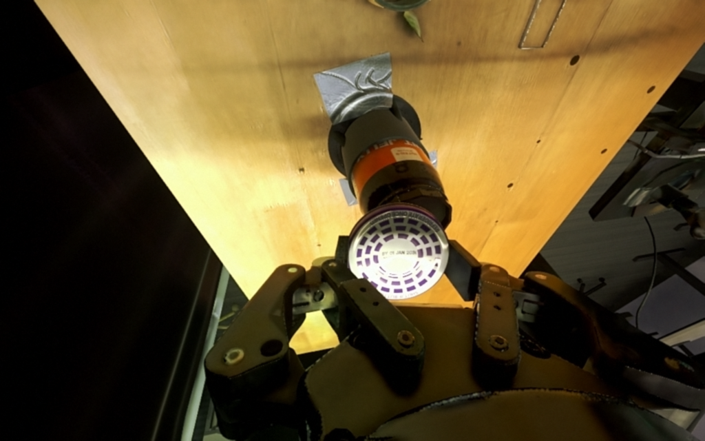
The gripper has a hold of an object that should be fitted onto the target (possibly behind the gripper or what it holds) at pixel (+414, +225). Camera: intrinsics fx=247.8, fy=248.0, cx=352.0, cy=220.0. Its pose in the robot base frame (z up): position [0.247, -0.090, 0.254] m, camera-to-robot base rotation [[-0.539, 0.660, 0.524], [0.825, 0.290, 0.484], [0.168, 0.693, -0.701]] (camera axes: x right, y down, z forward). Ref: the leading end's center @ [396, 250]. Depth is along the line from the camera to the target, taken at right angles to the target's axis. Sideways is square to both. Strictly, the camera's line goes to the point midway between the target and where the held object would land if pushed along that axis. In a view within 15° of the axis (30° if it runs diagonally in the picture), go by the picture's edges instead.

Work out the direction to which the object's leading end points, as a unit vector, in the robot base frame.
[0.27, 0.36, -0.89]
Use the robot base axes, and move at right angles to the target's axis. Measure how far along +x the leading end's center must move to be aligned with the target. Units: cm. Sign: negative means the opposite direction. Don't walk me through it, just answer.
-0.83
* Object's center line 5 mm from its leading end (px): [397, 254]
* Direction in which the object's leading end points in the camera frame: [0.00, -0.34, 0.94]
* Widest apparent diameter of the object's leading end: 101 px
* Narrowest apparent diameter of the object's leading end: 89 px
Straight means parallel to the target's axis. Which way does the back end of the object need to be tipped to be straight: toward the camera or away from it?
The back end needs to be tipped away from the camera.
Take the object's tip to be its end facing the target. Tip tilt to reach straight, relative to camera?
27° toward the camera.
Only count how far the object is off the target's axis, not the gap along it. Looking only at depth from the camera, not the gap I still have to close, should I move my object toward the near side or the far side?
Toward the far side.
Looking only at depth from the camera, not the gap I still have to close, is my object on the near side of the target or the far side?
It's on the near side.
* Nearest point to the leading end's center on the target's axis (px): [426, 250]
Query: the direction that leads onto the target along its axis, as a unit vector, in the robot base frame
[0.00, 0.00, -1.00]
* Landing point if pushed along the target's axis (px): [386, 225]
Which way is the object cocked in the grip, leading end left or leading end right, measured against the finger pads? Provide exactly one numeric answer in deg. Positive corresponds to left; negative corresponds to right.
0
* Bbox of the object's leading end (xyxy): [346, 202, 446, 293]
